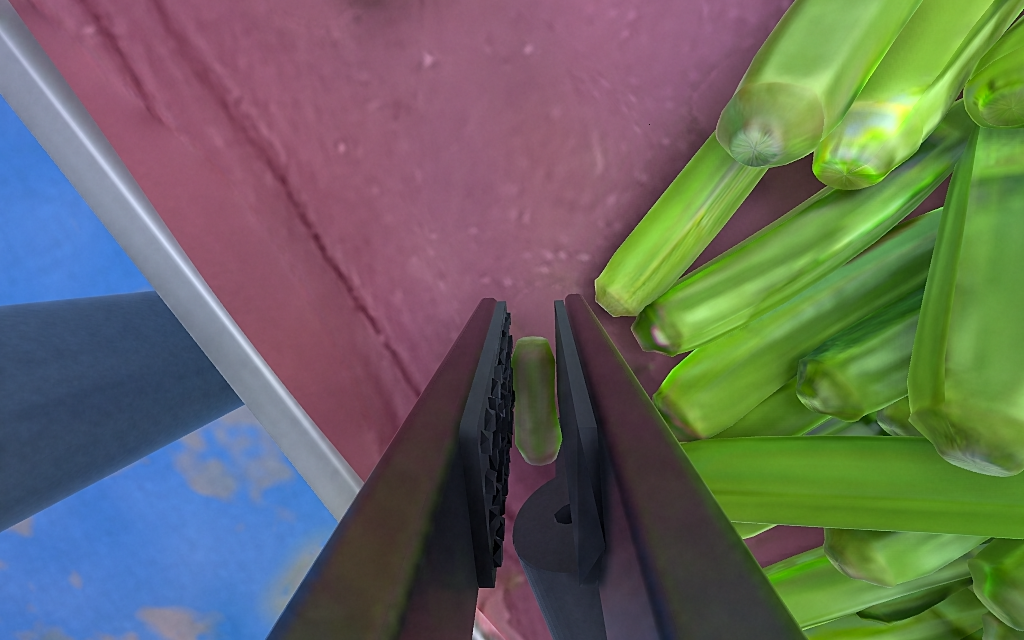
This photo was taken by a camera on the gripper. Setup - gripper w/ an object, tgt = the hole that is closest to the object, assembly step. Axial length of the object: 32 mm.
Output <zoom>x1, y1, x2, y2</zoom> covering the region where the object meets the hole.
<zoom>420, 290, 700, 570</zoom>
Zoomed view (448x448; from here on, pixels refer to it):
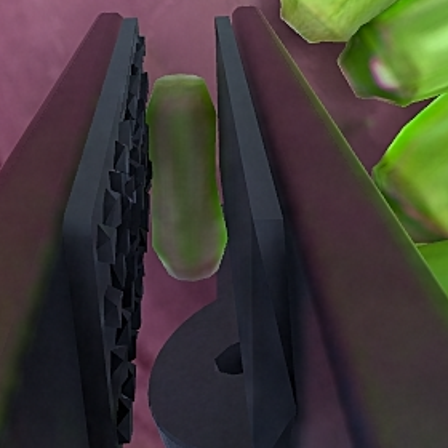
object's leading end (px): (193,268)
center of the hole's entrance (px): (257,352)
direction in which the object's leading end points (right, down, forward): [0.13, 0.94, 0.31]
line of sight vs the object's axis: 52°
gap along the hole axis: 13.5 mm
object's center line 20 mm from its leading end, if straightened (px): (147,153)
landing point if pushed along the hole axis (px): (222,342)
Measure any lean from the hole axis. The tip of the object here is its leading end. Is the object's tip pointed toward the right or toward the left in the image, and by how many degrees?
Toward the left, 12°
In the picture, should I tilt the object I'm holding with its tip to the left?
No
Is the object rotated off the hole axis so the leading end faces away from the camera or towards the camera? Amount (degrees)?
away, 11°
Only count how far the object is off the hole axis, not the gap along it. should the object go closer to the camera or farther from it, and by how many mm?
closer to the camera, 5.4 mm
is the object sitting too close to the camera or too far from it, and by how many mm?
too far from the camera, 5.4 mm
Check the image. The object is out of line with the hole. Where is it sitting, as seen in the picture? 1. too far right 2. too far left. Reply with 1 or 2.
2
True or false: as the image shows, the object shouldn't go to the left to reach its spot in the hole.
True
